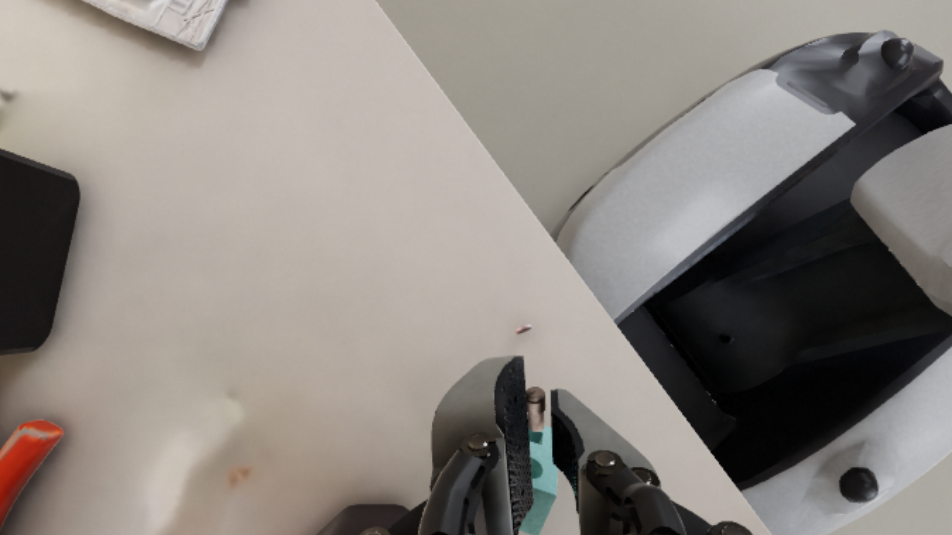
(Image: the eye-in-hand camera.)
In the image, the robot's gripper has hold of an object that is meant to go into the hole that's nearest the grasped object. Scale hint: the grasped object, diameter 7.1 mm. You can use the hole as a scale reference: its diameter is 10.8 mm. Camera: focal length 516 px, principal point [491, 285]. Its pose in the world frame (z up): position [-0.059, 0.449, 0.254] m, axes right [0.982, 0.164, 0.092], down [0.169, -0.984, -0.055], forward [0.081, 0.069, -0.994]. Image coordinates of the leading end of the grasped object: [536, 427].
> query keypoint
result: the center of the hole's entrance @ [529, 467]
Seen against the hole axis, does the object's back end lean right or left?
Left

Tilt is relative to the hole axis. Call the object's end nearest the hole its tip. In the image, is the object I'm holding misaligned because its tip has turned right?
Yes

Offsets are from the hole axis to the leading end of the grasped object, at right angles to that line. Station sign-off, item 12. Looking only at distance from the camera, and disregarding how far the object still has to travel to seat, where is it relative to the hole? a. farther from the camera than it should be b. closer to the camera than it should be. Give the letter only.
b

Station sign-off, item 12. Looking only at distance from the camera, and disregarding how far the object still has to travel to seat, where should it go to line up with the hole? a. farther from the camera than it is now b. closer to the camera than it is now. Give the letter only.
a

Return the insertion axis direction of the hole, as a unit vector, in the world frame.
[-0.07, -0.87, -0.49]

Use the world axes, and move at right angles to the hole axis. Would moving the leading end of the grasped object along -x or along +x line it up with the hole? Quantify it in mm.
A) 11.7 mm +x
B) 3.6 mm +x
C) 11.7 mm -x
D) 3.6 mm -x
B

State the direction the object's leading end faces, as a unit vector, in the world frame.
[0.26, -0.84, -0.47]

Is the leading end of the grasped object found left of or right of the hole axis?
Left

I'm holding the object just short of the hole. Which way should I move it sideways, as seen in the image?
Right.
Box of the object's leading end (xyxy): [528, 422, 544, 433]
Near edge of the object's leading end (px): [534, 433]
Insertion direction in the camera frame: [-0.26, 0.87, 0.42]

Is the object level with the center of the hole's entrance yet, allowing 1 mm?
No
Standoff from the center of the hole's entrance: 20.4 mm
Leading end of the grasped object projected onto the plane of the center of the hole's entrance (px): [520, 468]
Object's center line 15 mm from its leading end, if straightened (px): [549, 395]
